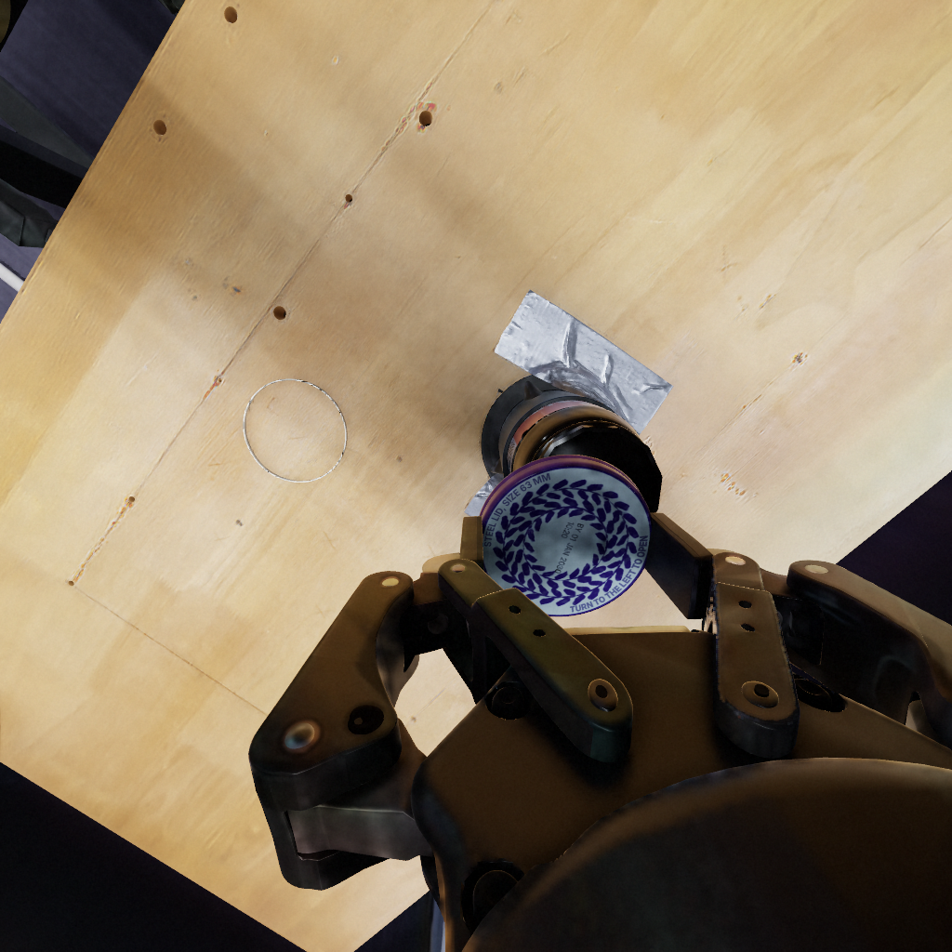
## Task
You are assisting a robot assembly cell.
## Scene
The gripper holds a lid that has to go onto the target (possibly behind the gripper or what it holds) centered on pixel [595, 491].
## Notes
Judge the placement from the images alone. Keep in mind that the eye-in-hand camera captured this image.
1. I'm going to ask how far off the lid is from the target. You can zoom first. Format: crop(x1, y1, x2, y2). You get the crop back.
crop(280, 300, 700, 720)
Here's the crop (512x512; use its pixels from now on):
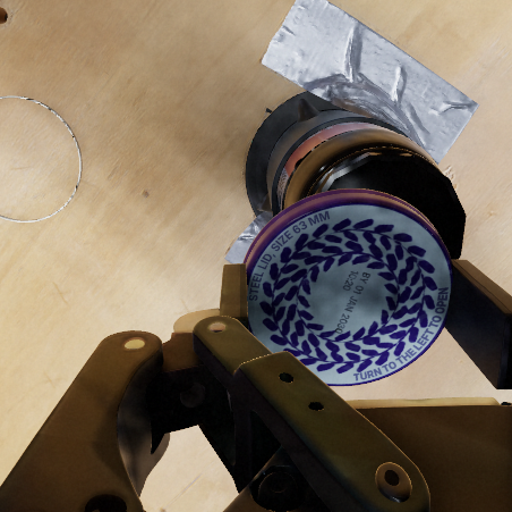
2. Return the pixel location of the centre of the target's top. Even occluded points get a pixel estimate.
(384, 233)
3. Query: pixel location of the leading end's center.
(343, 287)
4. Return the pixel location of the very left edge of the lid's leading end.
(238, 288)
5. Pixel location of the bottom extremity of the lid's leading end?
(335, 373)
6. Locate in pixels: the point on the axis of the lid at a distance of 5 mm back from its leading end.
(346, 295)
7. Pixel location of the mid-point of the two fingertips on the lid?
(339, 283)
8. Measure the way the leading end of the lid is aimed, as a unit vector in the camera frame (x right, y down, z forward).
[-0.01, -0.36, 0.93]
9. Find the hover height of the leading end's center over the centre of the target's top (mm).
29.1 mm
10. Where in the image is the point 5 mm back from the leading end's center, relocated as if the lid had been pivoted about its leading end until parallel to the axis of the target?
(345, 293)
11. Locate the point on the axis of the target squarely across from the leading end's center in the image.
(407, 259)
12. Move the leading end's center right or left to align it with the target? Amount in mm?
right, 19.6 mm
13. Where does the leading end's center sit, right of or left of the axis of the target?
left
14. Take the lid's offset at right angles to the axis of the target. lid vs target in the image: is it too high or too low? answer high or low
low
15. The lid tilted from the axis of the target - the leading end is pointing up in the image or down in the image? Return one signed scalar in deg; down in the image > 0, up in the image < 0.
-7
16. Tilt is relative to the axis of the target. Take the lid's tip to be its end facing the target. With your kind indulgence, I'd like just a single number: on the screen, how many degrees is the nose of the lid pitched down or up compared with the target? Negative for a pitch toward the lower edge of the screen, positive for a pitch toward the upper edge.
+7°
